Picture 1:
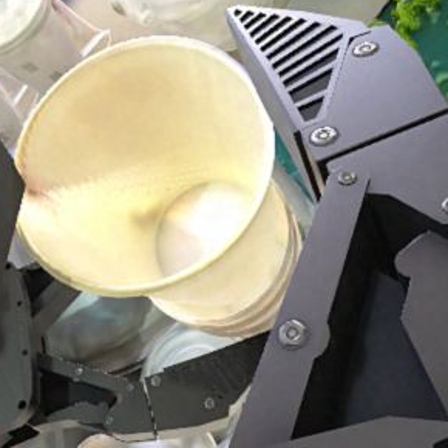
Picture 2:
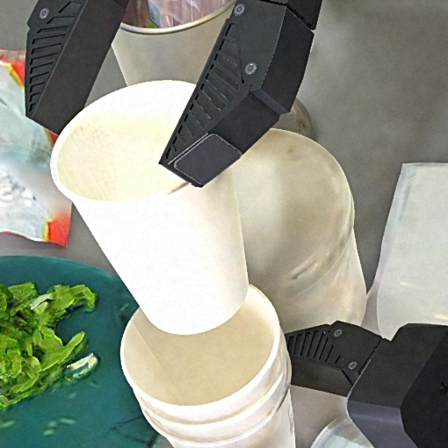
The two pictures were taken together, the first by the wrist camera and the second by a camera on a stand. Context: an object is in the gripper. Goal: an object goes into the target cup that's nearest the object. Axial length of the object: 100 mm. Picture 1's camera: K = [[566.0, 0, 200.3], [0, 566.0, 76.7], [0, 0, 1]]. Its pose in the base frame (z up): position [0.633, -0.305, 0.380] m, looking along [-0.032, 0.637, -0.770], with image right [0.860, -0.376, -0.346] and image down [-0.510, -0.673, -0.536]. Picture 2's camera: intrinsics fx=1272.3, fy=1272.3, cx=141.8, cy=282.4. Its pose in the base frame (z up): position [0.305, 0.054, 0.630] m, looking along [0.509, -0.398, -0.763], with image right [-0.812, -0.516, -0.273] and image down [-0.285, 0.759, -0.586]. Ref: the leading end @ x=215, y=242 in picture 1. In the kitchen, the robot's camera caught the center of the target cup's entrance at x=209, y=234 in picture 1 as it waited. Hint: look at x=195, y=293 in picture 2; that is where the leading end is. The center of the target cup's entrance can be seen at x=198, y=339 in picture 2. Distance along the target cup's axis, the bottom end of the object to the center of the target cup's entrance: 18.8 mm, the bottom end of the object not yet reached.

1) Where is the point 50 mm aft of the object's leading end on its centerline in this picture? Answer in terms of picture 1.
x=183, y=204
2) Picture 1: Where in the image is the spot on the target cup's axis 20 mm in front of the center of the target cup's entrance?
x=194, y=220
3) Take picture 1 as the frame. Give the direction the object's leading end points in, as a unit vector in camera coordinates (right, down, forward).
[0.25, 0.51, 0.82]
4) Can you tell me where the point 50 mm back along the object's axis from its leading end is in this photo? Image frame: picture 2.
x=168, y=220
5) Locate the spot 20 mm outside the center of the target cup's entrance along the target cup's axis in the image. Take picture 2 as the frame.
x=188, y=316
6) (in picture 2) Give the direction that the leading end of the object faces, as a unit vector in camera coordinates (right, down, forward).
[0.28, 0.67, 0.69]
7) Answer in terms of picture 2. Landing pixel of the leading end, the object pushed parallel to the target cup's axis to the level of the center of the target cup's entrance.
x=205, y=315
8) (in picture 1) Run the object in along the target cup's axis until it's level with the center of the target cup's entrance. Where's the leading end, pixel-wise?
x=228, y=255
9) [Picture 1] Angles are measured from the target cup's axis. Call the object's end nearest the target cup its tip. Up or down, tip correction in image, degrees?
Down 3°
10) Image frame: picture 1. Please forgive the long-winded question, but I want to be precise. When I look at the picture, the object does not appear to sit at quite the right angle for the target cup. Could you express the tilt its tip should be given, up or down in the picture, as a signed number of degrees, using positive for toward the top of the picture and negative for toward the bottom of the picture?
-3°
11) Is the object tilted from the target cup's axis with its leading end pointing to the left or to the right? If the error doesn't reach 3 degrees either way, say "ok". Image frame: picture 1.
left
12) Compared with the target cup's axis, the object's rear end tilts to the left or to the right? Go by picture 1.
right
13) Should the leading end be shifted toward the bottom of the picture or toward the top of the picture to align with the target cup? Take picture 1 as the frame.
up
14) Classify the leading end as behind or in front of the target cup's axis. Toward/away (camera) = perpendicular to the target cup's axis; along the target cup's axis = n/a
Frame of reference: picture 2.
behind
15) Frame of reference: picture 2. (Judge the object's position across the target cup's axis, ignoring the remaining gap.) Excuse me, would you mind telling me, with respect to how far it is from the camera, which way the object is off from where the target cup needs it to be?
Too far from the camera
